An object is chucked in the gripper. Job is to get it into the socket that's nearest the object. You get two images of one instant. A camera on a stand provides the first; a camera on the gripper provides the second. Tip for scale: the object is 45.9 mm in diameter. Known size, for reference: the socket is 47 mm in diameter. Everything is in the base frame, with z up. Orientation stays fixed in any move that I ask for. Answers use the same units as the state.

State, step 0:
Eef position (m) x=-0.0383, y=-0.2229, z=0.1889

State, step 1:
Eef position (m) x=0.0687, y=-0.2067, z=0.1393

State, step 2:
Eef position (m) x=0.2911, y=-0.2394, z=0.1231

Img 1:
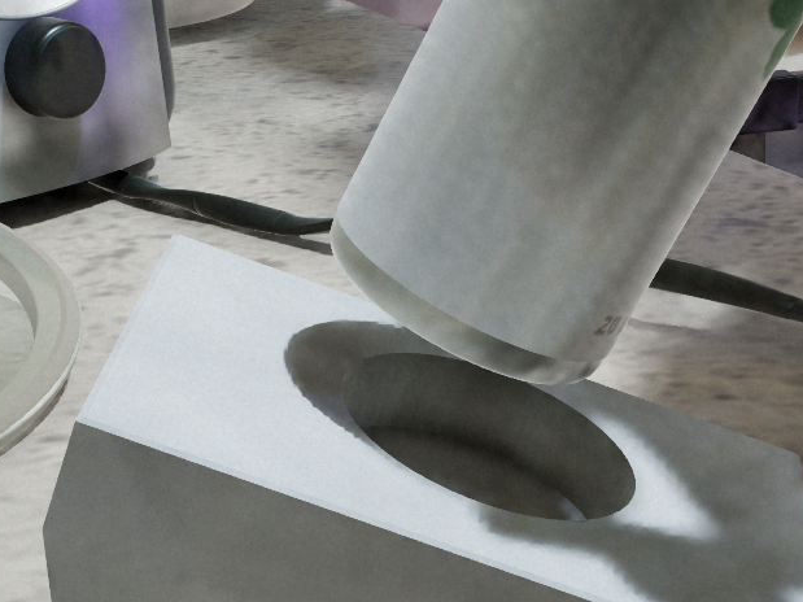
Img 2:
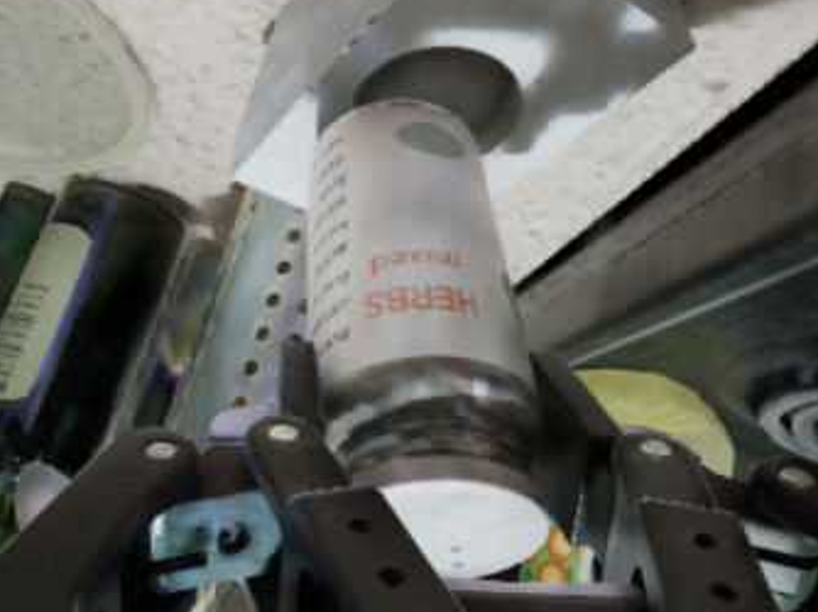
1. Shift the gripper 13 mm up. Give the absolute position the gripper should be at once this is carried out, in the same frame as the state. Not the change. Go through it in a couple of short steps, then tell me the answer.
Now at x=0.2911, y=-0.2394, z=0.1231
Move by x=0.0000, y=0.0000, z=0.0130
x: 0.2911 + 0.0000 = 0.2911
y: -0.2394 + 0.0000 = -0.2394
z: 0.1231 + 0.0130 = 0.1361
Answer: x=0.2911, y=-0.2394, z=0.1361
